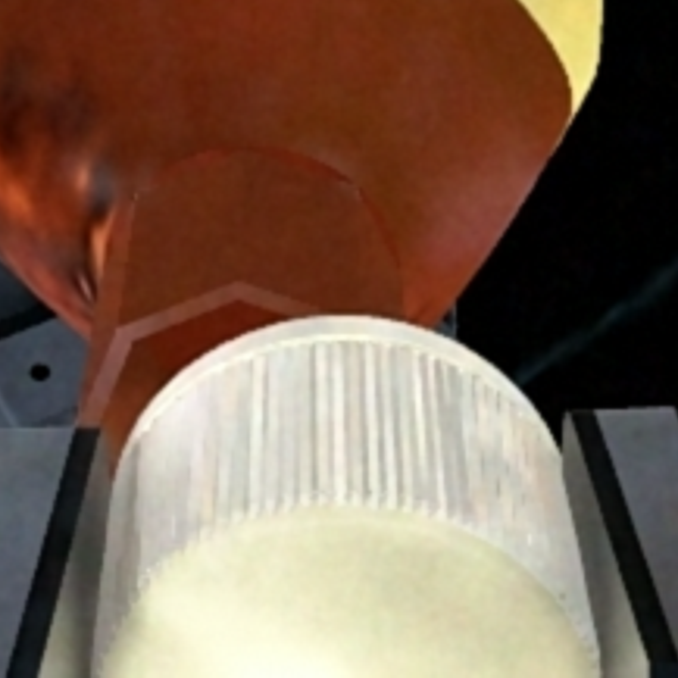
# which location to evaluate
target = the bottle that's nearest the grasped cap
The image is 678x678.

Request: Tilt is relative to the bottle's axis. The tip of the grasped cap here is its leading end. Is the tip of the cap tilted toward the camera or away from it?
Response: away

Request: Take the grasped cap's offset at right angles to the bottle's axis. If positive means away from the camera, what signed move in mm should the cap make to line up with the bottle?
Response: +4 mm

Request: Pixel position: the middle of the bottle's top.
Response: [244, 429]

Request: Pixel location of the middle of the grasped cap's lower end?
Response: [344, 522]

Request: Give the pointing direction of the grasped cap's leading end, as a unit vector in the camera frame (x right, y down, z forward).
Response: [-0.05, -0.28, 0.96]

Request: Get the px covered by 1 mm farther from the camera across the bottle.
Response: 11.6

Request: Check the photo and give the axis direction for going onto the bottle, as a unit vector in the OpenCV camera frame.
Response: [-0.06, -0.39, 0.92]

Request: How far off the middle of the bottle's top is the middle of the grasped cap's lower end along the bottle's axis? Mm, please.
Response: 17 mm

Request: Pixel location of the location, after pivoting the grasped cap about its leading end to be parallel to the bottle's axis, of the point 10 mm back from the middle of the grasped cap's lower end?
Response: [347, 616]

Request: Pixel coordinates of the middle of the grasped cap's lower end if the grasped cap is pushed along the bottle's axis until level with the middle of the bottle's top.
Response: [340, 384]

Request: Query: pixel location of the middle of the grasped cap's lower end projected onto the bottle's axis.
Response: [240, 570]
